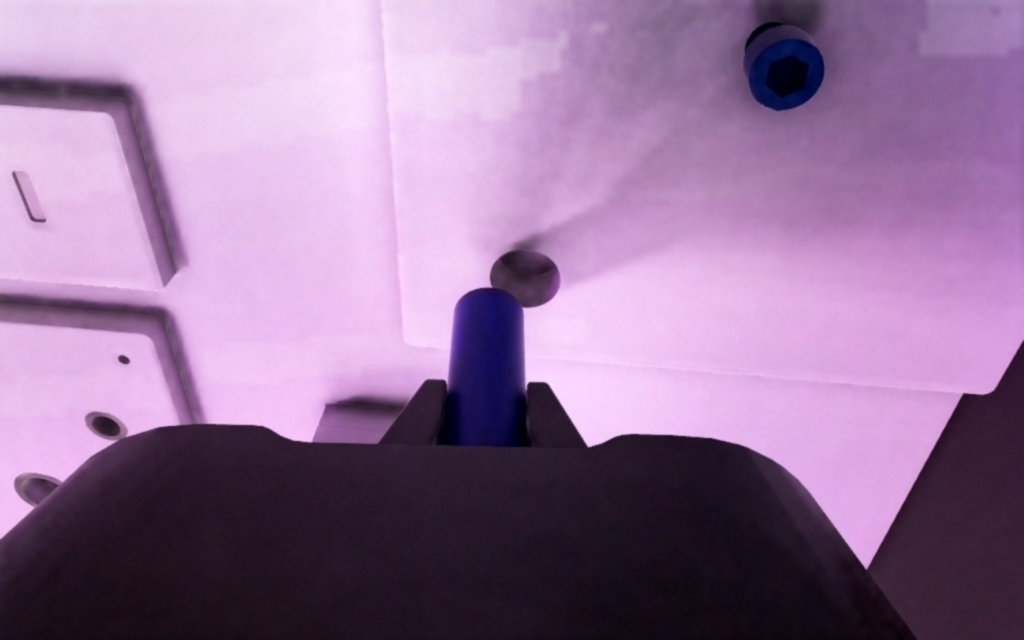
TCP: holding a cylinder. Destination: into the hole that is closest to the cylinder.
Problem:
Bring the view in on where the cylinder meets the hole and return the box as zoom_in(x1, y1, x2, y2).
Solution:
zoom_in(360, 260, 620, 520)
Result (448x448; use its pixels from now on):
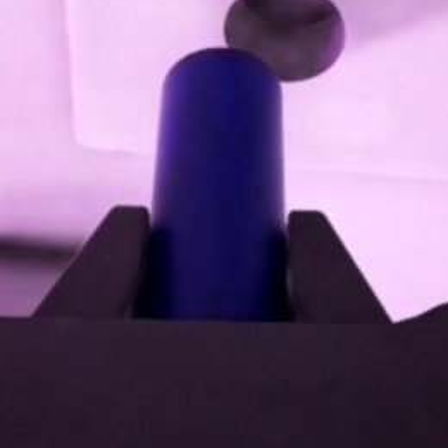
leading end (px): (221, 93)
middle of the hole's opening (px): (284, 33)
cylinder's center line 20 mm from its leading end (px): (217, 194)
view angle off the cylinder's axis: 38°
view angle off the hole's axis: 35°
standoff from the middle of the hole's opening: 12 mm
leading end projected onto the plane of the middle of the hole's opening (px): (231, 42)
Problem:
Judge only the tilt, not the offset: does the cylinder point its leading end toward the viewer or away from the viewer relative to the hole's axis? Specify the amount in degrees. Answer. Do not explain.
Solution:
1° away
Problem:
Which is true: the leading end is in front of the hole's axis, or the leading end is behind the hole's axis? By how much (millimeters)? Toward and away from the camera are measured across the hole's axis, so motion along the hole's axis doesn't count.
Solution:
3 mm behind
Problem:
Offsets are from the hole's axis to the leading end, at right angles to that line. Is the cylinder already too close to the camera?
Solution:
No
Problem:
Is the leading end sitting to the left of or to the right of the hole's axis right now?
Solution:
left
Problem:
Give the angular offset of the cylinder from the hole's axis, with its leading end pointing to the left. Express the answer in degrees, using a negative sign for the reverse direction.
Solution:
5
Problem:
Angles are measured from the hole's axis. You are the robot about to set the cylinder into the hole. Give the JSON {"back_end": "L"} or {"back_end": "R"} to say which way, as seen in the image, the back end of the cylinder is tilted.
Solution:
{"back_end": "R"}
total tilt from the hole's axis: 5°
